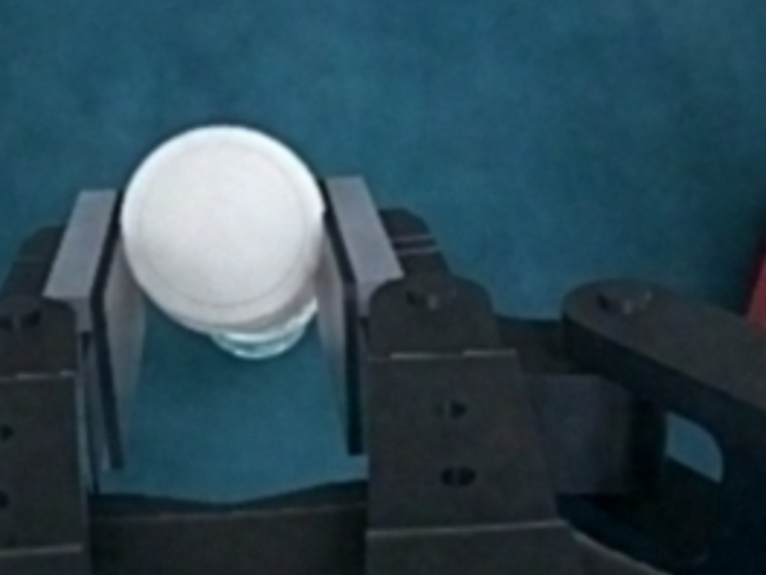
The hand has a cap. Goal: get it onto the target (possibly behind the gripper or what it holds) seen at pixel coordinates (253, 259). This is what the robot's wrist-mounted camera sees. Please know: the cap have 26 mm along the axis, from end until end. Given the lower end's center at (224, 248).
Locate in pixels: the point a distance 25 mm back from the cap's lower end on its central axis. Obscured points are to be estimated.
(223, 225)
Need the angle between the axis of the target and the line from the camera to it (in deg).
7°
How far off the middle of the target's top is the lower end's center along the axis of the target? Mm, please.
Unclear from nearly end-on: roughly 9 to 28 mm. A side view would help.
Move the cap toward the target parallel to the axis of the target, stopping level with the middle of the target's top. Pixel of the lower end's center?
(227, 259)
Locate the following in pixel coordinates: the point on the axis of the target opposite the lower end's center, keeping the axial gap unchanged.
(252, 248)
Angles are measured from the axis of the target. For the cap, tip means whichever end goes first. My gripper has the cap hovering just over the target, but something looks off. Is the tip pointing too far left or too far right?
Too far left.
